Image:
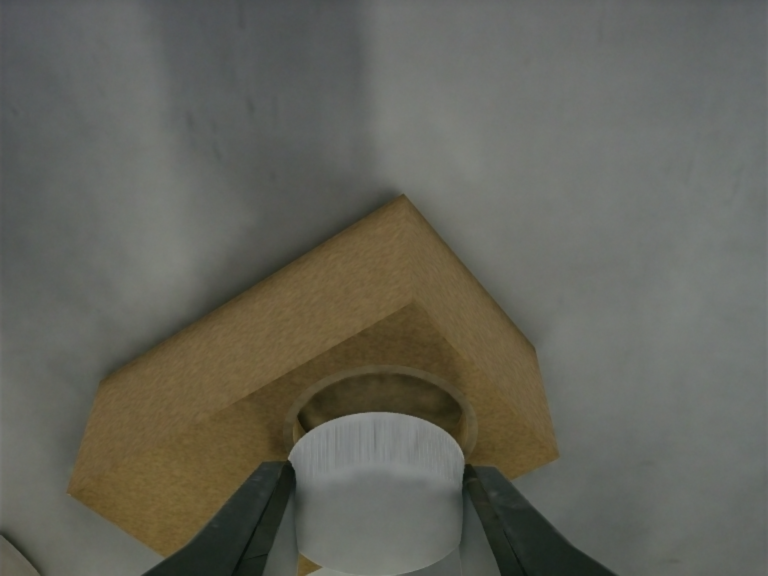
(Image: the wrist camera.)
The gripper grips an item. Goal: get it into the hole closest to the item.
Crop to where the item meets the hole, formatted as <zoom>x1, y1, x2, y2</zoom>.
<zoom>230, 266, 540, 576</zoom>
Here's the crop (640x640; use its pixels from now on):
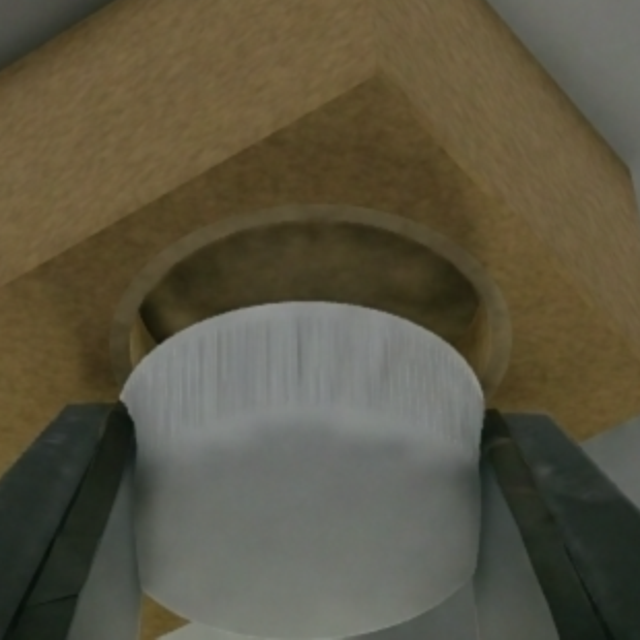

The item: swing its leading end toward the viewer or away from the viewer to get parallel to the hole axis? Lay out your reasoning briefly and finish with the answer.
Leading end at (300, 418)
10 mm back along its center line: (304, 530)
If it were straight, that would be at (303, 525)
The difference has a component of 5.6 px away from the viewer
At about 8.51 px/mm, that's 5.6 / 8.51 = 0.7 mm
Its rear end leans asin(0.7 / 10) = 4° that way, so its leading end points toward the viewer
So: away
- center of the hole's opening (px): (311, 349)
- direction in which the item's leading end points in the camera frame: [-0.03, -0.68, 0.74]
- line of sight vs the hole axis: 48 degrees
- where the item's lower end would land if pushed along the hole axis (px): (298, 344)
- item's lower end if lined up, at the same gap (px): (313, 424)
